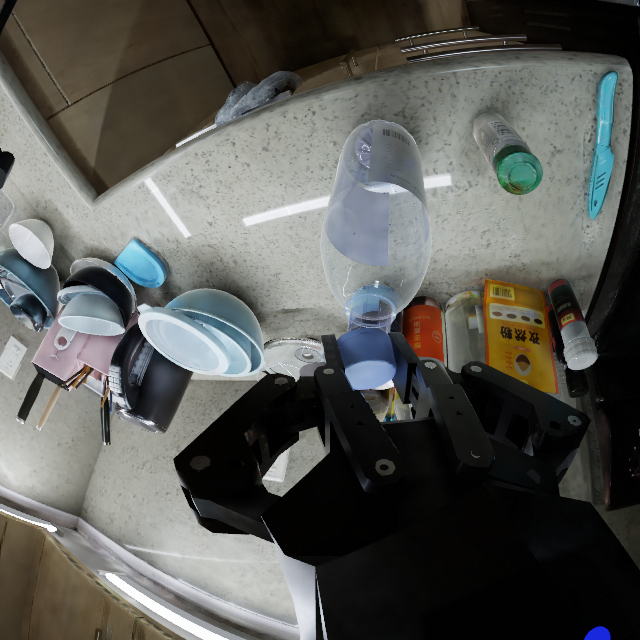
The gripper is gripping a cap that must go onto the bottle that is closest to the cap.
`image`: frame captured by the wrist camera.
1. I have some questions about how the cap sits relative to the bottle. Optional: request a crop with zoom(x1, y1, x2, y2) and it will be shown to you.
zoom(320, 280, 450, 410)
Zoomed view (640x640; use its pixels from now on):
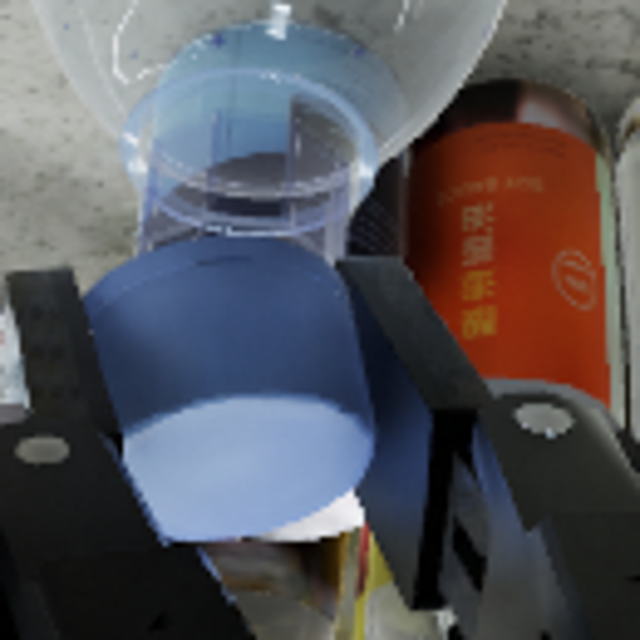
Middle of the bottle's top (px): (236, 278)
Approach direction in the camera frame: [0.17, -0.79, 0.59]
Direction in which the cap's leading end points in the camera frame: [-0.05, -0.76, 0.65]
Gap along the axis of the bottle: 0.0097 m
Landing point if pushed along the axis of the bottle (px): (217, 248)
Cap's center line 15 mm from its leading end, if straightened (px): (195, 447)
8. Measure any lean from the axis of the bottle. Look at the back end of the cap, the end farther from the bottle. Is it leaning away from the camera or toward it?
Toward it
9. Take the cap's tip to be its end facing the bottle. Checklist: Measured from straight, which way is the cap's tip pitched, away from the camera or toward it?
The tip is pitched 3° away from the camera.
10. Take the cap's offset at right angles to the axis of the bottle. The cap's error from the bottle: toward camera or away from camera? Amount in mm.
Toward camera, 5.4 mm.
